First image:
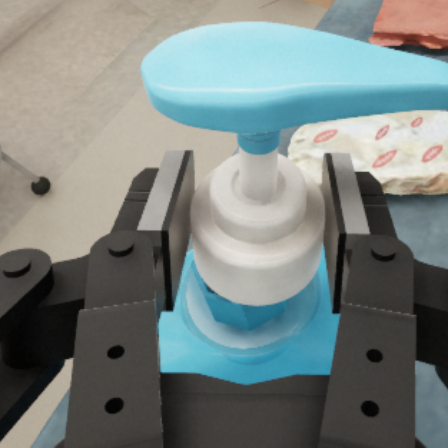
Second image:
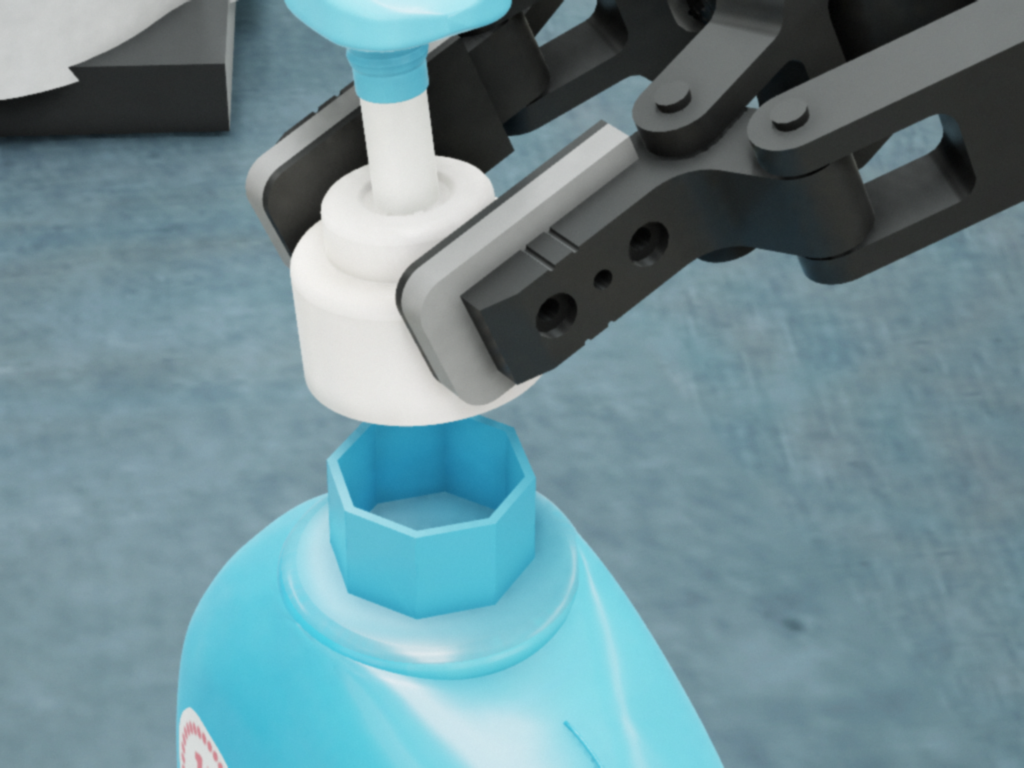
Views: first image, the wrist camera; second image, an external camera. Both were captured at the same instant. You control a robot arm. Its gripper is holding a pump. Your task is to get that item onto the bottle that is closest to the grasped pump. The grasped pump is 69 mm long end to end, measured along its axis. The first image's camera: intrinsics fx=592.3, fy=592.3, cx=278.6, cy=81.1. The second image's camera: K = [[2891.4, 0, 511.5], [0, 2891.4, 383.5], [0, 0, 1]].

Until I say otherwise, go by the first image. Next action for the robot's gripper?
Tilt the pump's top 8.8 deg left, pivoting on its bottom. Move the pump 5.9 mm left and 6.5 mm farther from the camera. Then guide it straight on.

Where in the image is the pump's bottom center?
x=257, y=245

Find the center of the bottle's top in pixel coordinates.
x=239, y=257

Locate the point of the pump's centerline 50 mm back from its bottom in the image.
x=258, y=117

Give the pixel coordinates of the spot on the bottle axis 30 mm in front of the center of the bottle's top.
x=220, y=197

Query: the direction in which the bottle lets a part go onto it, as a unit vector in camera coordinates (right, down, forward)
[0.13, 0.73, 0.67]

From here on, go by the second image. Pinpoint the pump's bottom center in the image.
x=428, y=358

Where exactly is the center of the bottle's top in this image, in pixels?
x=431, y=468

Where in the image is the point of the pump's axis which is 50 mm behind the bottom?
x=386, y=40

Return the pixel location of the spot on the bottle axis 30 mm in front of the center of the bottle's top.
x=428, y=300

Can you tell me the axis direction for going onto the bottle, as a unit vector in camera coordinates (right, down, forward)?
[0.00, 0.78, 0.63]

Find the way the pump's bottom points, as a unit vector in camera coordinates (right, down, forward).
[0.10, 0.84, 0.53]

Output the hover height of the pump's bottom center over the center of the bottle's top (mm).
13.1 mm

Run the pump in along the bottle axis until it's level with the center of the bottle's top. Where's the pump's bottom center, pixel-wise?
x=429, y=429

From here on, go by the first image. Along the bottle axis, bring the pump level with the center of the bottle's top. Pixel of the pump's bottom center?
x=264, y=269

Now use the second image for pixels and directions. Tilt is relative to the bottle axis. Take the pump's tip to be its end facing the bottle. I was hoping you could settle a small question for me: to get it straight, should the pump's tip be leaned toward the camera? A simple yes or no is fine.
No

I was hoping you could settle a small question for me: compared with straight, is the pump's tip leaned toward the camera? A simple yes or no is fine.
Yes

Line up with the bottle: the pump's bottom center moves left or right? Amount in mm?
right, 0.1 mm
